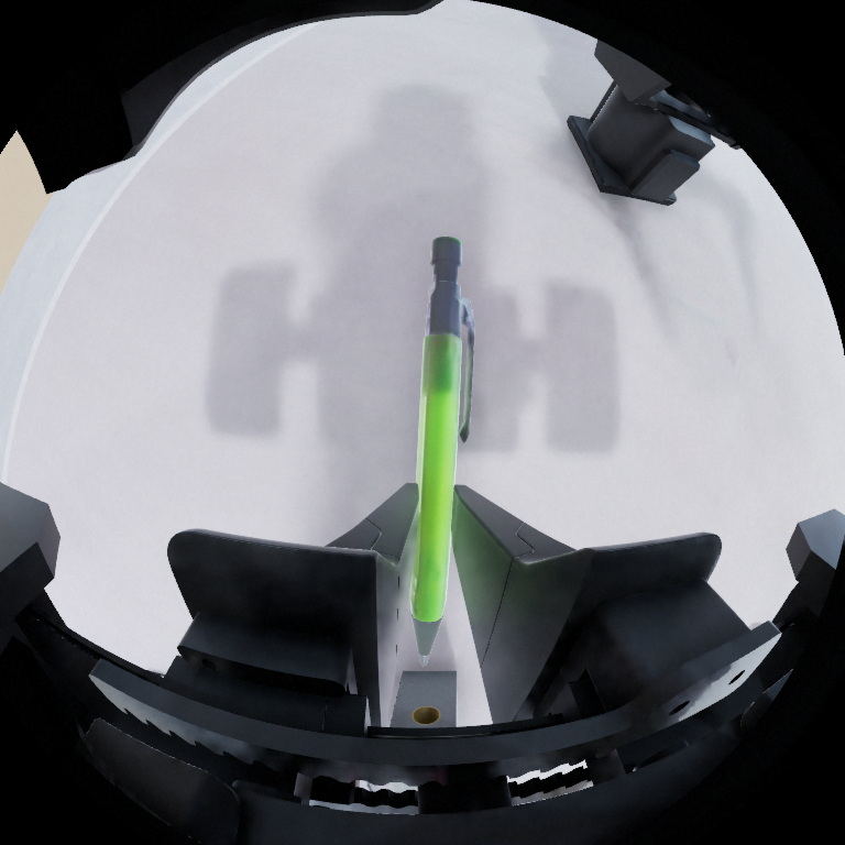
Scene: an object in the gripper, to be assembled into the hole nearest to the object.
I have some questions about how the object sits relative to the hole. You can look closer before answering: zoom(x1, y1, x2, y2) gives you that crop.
zoom(380, 590, 540, 750)
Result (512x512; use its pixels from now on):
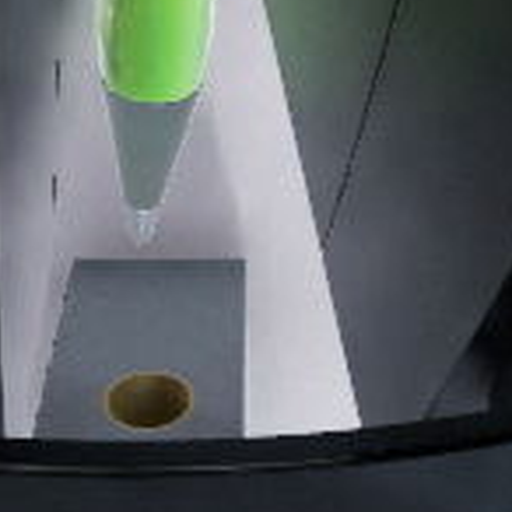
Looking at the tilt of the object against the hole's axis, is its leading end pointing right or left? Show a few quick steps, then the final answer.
Leading end at (139, 247)
30 mm back along its center line: (153, 48)
If it were straight, that would be at (122, 44)
The difference has a component of 30.6 px right
At about 9.15 px/mm, that's 30.6 / 9.15 = 3.3 mm
Its tail end leans asin(3.3 / 30) = 6° that way, so its leading end points left
Final answer: Left
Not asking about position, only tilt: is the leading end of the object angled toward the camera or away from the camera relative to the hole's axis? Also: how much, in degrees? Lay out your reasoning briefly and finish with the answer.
Leading end at (139, 247)
30 mm back along its center line: (153, 48)
If it were straight, that would be at (122, 44)
The difference has a component of 4.7 px toward the camera
At about 4.19 px/mm, that's 4.7 / 4.19 = 1.1 mm
Its tail end leans asin(1.1 / 30) = 2° that way, so its leading end points away from the camera
Final answer: Away, 2°
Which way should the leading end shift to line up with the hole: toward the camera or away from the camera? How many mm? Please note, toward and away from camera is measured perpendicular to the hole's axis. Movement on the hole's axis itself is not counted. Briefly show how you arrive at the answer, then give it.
Leading end at (139, 247), hole at (148, 400)
Gap along the axis ≈ 26.6 mm
Pushed straight in, it lands at (151, 387)
Its miss has a component of 12.2 px away from the camera
Scale that way ≈ 5.0 px/mm
Offset = 12.2 / 5.0 = 2.4 mm
Final answer: Toward, 2.4 mm
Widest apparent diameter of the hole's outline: 84 px
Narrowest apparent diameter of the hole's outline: 54 px
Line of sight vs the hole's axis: 43°
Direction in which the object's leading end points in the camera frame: [-0.05, 1.00, 0.01]
